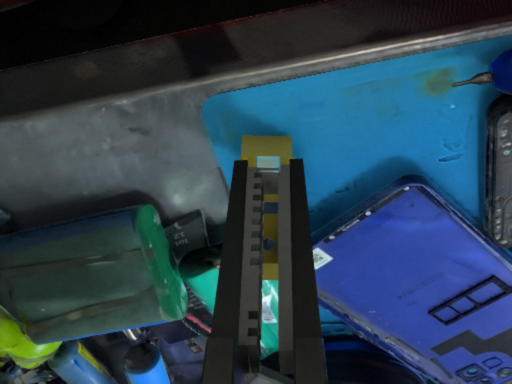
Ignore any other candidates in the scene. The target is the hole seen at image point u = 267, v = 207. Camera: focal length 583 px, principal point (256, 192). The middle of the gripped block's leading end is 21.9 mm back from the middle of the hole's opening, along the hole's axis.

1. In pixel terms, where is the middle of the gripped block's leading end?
(270, 189)

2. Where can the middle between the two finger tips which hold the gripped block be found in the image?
(269, 179)

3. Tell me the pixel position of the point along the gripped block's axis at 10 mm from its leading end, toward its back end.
(270, 167)

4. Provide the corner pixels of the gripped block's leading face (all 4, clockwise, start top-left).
(258, 184), (281, 184), (281, 195), (258, 195)

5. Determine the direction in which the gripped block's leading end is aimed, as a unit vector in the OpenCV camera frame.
[0.00, 0.57, 0.82]

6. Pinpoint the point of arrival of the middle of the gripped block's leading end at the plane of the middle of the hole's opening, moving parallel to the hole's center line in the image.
(267, 230)

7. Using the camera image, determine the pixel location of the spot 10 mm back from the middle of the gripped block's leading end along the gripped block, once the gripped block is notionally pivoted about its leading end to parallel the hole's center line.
(271, 167)

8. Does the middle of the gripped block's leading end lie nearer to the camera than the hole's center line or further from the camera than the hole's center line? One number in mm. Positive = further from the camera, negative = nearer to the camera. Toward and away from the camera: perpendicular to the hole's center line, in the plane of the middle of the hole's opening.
-8.4

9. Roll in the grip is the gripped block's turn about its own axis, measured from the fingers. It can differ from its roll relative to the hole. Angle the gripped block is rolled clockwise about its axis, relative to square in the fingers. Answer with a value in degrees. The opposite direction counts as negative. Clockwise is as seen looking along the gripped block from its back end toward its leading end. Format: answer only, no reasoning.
0

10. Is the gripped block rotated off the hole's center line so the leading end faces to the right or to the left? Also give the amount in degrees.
Right, 1°

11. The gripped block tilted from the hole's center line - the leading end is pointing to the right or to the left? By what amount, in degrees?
Right, 1°

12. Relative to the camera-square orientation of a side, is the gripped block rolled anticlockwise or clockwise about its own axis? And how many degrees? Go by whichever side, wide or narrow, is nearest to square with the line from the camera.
Anticlockwise, 1°

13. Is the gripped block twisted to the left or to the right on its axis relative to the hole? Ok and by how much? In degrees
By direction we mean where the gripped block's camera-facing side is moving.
0°

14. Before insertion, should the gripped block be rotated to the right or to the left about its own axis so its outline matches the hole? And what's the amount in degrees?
0°
